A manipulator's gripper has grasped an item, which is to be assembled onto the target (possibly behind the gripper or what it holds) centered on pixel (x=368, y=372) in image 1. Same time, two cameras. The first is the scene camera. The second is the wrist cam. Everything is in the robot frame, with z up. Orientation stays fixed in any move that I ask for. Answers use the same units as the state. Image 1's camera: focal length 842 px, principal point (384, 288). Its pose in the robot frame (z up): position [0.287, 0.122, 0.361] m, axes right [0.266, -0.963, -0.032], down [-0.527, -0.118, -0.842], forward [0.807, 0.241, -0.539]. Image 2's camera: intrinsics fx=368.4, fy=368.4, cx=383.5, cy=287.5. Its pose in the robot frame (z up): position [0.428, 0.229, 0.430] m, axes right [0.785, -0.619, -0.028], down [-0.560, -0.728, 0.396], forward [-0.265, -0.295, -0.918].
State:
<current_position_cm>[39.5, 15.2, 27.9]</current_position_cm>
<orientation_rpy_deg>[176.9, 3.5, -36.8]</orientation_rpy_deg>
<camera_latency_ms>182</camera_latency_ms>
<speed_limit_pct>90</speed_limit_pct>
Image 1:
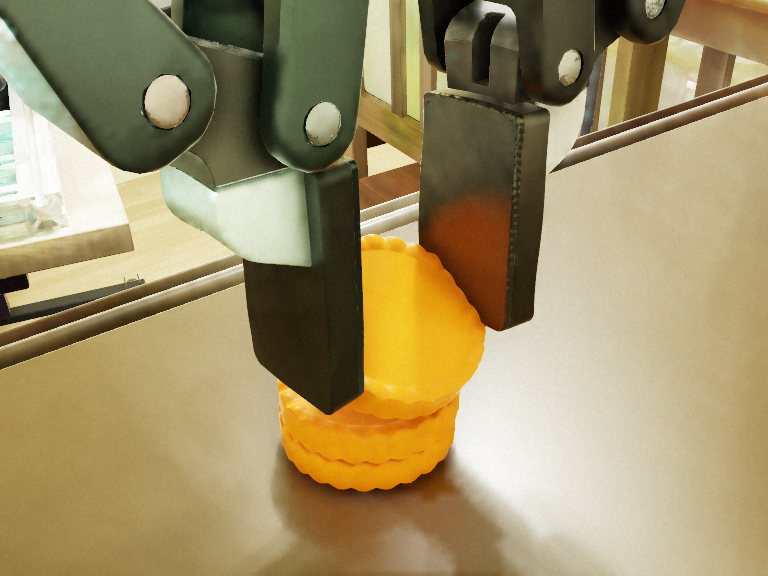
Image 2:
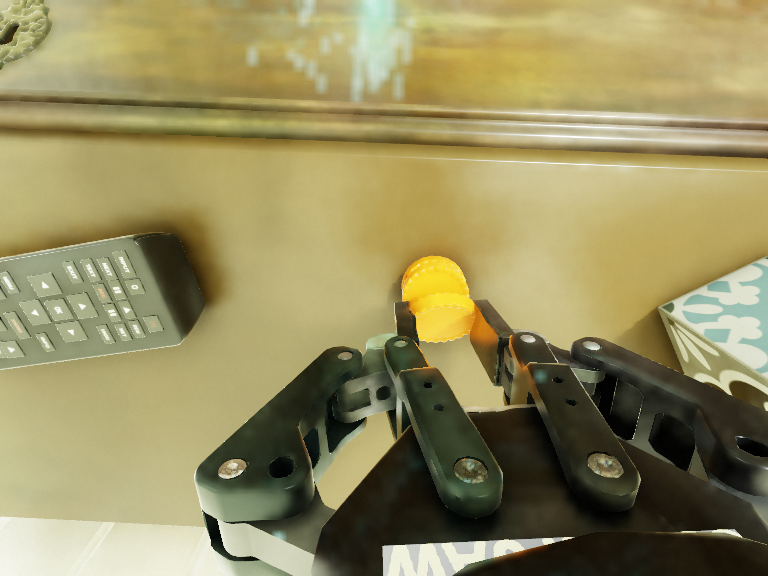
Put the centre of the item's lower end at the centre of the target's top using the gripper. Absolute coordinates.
[39.6, 15.5, 26.9]
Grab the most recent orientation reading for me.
[176.9, 3.5, -36.8]
